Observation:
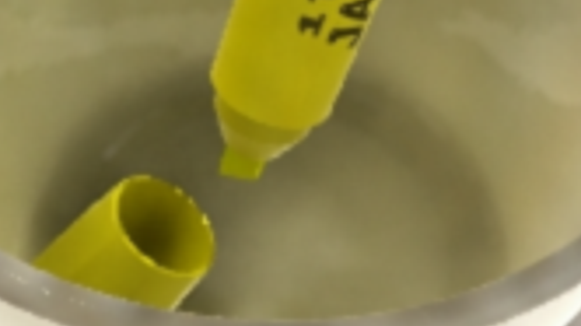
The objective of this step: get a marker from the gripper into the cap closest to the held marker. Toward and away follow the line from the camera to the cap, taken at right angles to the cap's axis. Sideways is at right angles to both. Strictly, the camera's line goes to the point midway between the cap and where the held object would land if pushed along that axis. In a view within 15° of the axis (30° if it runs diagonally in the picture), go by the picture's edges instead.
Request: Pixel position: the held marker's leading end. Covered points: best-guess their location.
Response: (233, 178)
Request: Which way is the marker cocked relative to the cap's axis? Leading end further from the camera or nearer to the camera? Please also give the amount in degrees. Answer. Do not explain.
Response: 6 deg further
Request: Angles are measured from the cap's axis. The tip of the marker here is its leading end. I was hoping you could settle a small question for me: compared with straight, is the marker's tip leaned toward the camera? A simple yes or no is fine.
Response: No
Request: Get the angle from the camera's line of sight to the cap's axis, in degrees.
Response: 52
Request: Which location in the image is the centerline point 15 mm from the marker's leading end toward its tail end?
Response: (266, 92)
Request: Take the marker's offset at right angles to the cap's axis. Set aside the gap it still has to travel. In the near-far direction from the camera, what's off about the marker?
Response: It's too far from the camera.
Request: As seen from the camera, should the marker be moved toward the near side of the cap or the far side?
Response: near
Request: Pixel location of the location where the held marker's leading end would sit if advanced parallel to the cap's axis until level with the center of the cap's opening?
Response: (203, 208)
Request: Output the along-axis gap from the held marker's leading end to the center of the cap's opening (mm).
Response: 7
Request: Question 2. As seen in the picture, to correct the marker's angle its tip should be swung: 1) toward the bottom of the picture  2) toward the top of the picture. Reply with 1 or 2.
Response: 2
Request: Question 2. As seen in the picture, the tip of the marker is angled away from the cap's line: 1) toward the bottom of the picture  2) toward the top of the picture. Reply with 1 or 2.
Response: 1
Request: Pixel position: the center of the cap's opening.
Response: (165, 225)
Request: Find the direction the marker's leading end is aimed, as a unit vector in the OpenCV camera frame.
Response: [-0.35, 0.76, 0.55]
